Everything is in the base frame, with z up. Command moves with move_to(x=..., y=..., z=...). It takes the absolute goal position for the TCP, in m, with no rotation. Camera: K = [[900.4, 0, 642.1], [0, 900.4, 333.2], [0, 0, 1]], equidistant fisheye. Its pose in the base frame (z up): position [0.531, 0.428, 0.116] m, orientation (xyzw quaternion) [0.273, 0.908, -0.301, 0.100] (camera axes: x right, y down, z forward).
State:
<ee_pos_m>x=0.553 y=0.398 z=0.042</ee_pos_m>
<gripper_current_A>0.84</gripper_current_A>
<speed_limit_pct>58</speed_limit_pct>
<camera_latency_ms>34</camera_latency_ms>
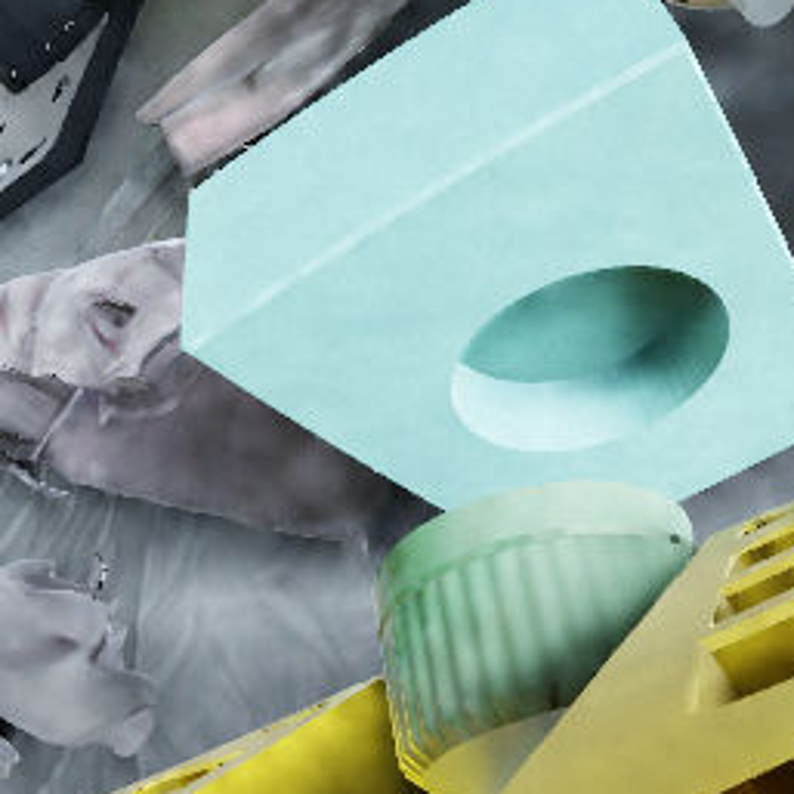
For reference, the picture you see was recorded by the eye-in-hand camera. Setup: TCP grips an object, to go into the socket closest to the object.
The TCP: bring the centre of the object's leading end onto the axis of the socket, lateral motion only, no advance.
move_to(x=0.543, y=0.400, z=0.035)
